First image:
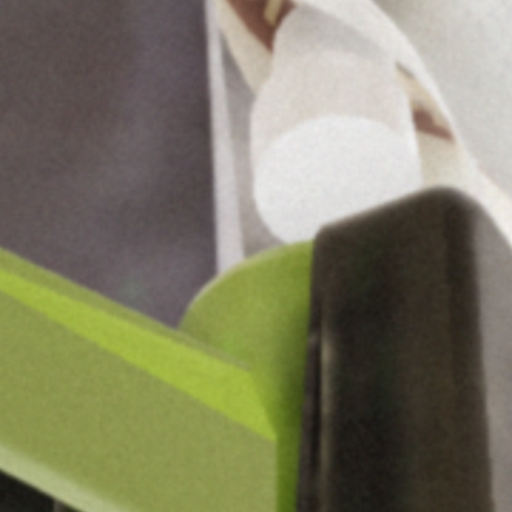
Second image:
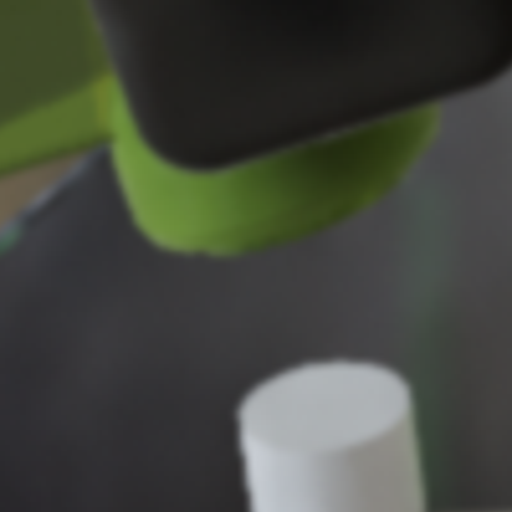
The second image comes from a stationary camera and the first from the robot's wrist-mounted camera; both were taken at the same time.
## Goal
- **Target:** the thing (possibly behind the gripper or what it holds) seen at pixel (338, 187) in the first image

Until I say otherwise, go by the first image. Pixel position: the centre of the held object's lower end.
x=344, y=314
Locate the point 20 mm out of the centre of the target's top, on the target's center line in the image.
x=358, y=404
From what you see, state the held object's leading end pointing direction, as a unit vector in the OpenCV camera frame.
[0.02, -0.80, 0.61]
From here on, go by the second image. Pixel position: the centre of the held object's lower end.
x=305, y=201
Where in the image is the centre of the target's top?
x=324, y=406
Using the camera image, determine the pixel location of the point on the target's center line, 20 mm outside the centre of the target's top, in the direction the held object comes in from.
x=279, y=91
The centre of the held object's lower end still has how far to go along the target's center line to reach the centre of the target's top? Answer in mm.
13 mm
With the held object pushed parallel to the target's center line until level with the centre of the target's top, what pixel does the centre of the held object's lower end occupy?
x=333, y=404
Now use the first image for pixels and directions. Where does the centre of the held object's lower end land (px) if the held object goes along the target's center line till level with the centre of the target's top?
x=332, y=181
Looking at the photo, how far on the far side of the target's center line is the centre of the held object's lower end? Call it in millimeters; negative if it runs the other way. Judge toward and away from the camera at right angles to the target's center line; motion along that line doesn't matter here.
0
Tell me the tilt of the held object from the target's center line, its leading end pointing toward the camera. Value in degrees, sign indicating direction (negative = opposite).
17
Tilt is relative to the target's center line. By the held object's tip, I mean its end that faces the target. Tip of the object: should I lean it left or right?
Left.
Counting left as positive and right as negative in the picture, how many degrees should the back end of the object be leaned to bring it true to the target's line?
-3°
